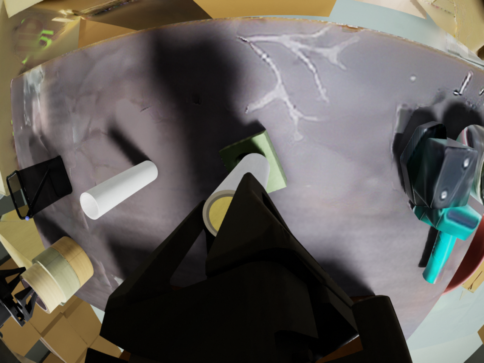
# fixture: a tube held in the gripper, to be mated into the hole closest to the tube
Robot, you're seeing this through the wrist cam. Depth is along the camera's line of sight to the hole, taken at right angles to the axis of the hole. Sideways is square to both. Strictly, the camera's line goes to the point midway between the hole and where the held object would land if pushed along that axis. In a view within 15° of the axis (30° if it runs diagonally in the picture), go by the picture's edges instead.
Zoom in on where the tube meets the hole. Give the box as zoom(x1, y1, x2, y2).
zoom(200, 110, 300, 210)
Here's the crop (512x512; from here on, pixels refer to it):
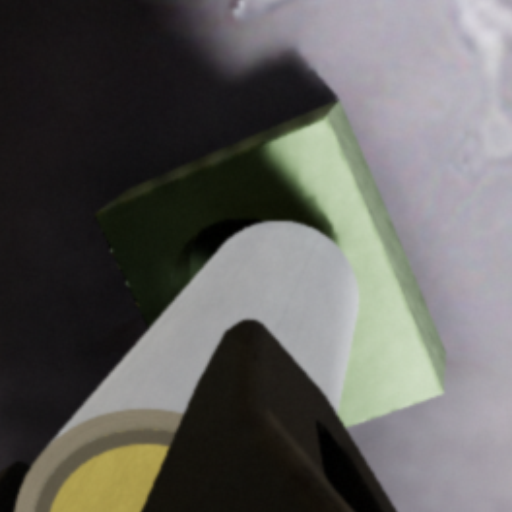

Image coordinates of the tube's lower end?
[280, 298]

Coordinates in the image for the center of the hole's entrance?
[245, 293]

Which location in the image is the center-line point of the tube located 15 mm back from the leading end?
[270, 317]

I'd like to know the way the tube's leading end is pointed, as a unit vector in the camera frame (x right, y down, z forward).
[0.16, -0.28, 0.95]

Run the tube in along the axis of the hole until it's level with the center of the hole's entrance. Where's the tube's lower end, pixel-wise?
[288, 282]

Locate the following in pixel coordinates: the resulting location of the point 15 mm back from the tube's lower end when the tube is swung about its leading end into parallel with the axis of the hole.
[267, 323]

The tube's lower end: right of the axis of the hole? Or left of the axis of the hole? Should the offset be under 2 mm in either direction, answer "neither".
right

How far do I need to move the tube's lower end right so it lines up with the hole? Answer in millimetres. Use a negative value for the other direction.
-6

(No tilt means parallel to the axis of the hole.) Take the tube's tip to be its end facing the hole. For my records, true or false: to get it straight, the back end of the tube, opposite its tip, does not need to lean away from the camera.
False

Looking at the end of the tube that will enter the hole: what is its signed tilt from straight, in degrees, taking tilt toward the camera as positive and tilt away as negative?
-4.5°

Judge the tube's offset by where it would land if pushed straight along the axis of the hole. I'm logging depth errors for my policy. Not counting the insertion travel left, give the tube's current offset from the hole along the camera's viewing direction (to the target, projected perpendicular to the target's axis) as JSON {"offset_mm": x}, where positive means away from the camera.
{"offset_mm": -6}

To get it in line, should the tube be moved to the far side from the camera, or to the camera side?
To the far side from the camera, 6 mm.

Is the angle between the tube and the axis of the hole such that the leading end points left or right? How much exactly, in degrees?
0.0 deg

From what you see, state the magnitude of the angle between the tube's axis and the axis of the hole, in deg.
4.5 deg

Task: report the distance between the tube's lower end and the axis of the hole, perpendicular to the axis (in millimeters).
9 mm
